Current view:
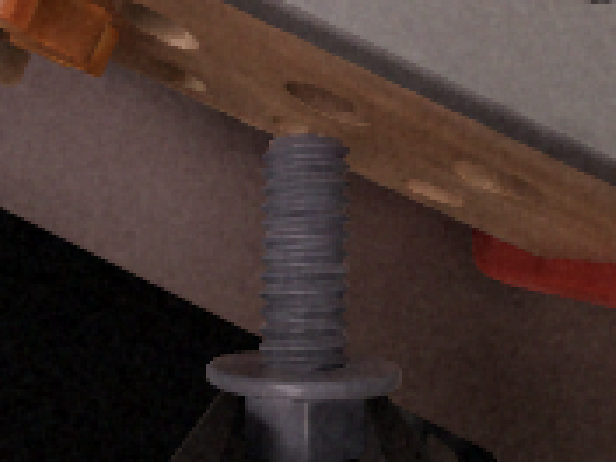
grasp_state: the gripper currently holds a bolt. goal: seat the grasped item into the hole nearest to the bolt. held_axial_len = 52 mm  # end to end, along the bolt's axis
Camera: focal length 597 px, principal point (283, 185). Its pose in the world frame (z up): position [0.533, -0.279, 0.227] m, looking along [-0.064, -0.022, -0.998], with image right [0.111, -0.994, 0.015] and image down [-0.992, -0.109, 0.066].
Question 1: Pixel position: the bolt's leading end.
(309, 141)
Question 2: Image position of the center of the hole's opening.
(327, 104)
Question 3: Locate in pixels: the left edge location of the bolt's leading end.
(269, 140)
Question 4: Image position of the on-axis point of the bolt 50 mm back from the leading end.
(306, 432)
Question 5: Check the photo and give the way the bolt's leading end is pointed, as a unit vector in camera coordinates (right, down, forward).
[0.02, -0.99, 0.13]
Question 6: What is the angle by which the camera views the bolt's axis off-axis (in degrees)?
78°
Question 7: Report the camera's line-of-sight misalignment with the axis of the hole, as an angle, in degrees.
75°
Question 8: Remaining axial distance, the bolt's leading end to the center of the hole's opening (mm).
8.5 mm
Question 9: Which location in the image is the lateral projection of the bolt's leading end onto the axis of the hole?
(309, 145)
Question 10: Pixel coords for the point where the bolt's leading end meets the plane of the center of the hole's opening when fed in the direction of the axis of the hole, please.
(328, 98)
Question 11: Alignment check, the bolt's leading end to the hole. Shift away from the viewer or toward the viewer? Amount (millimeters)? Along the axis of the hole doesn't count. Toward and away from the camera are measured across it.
Can't tell exactly from this view: somewhere between 5.0 mm toward and 6.0 mm away. I'd look again from closer, or from another side.
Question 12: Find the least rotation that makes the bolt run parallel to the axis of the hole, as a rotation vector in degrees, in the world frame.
[-4, -2, -22]
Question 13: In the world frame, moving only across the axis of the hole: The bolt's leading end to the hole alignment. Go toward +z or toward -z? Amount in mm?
Can't tell exactly from this view: probably between 6.0 mm -z and 5.0 mm +z. I'd look again from closer, or from another side.
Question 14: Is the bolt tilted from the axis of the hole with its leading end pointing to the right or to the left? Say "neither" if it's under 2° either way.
Left
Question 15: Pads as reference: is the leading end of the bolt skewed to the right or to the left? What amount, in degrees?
0°
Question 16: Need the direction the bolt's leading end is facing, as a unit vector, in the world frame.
[0.98, 0.09, -0.19]
